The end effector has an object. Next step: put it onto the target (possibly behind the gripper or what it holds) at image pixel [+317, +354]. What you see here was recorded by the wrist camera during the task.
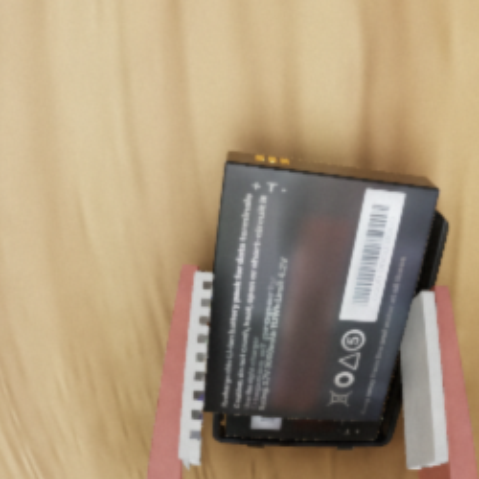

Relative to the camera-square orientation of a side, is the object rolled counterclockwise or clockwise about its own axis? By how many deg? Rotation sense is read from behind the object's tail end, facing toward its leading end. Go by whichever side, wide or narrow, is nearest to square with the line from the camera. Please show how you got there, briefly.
Across its leading end, its midline runs from (211, 282) to (398, 299)
Square to the camera, that would run from (214, 310) to (400, 272)
So it's rolled about 19° clockwise
=> Clockwise, 19°
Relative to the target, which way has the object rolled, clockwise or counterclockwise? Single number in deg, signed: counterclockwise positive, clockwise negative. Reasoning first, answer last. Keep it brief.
Across its leading end, its midline runs from (211, 282) to (398, 299)
Matched to the target, that would run from (211, 283) to (398, 298)
So it's rolled about 1° clockwise
=> -1
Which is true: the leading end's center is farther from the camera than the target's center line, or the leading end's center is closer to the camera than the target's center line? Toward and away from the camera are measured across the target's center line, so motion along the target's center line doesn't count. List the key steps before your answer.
Leading end at (307, 292), target at (317, 354)
Gap along the axis ≈ 4.4 mm
Pushed straight on, it lands at (305, 284)
Its miss has a component of 71.3 px closer to the camera
Scale that way ≈ 3.06 px/mm
Offset = 71.3 / 3.06 = 23.3 mm
=> Closer
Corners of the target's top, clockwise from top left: (241, 234), (427, 250), (377, 441), (223, 437)
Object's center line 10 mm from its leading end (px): (311, 312)
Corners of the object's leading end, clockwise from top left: (227, 149), (427, 176), (372, 399), (203, 388)
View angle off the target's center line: 36°
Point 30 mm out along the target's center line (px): (334, 425)
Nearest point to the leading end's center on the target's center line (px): (320, 363)
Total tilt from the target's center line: 0°
